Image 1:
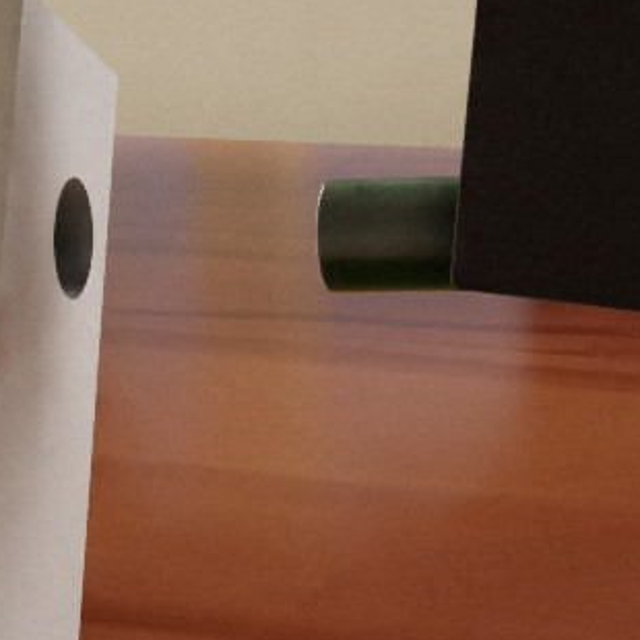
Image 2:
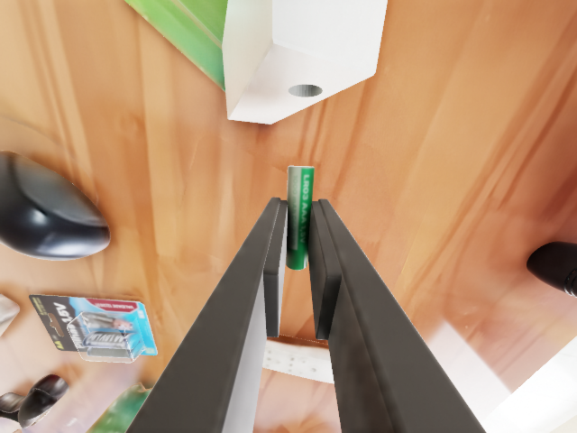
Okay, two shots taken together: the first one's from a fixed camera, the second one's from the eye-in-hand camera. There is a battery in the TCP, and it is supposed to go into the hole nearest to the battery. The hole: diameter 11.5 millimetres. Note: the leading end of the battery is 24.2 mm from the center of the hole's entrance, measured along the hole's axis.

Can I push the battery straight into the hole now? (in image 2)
Yes. It's lined up and straight, so slide it straight in.
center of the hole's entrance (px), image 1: (74, 238)
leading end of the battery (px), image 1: (325, 236)
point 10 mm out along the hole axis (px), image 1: (176, 239)
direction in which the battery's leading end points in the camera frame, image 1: [-0.98, 0.02, 0.18]
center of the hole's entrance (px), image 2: (305, 91)
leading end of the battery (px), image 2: (301, 166)
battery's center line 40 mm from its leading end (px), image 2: (296, 258)
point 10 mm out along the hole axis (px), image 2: (303, 124)
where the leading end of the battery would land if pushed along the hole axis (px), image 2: (305, 90)
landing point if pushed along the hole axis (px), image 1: (73, 233)
